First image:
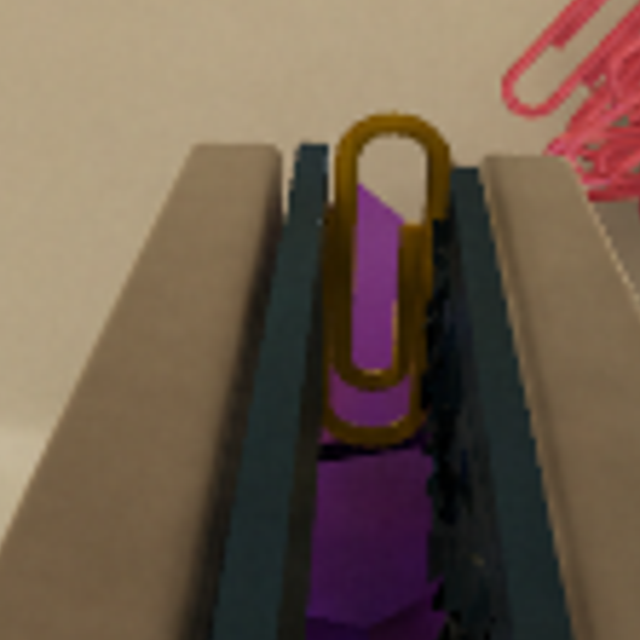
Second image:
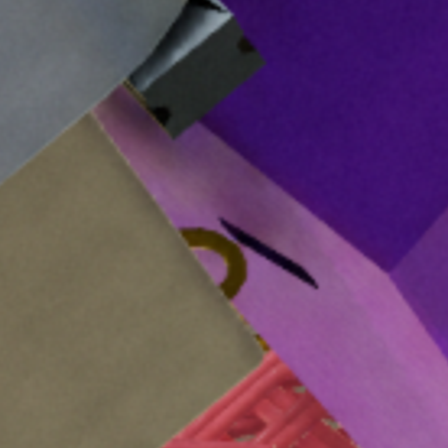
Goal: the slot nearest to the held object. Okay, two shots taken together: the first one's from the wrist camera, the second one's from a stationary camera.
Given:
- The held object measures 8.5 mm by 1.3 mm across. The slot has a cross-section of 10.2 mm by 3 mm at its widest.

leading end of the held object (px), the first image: [368, 443]
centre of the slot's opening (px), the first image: [361, 446]
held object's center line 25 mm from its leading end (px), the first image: [380, 172]
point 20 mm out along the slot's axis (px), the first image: [309, 195]
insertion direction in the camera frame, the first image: [0.16, 0.91, 0.37]
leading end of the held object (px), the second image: [240, 247]
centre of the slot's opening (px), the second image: [268, 253]
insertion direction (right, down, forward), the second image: [0.65, -0.73, 0.23]
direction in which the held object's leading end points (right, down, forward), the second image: [0.85, -0.40, 0.33]
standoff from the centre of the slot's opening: 1.3 mm
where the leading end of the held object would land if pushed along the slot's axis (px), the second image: [251, 234]
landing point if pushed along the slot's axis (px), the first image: [371, 458]
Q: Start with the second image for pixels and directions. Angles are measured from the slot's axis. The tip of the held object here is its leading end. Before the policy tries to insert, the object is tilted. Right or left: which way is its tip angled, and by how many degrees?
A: Right, 21 degrees
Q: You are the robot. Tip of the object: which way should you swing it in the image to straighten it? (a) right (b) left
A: b
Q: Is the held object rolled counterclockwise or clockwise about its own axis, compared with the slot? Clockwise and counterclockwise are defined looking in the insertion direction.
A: clockwise
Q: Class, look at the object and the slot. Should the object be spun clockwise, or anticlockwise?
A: anticlockwise
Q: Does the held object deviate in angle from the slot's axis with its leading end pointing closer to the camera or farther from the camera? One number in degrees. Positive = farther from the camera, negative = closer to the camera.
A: 8
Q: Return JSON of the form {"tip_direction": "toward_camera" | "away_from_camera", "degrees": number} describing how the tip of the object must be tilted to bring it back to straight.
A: {"tip_direction": "toward_camera", "degrees": 8}
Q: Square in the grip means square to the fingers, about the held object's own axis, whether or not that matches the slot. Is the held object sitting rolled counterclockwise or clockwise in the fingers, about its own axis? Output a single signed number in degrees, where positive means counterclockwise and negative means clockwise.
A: -1
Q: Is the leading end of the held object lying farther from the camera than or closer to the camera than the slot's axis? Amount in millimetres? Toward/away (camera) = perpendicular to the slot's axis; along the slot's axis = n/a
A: closer, 1.0 mm
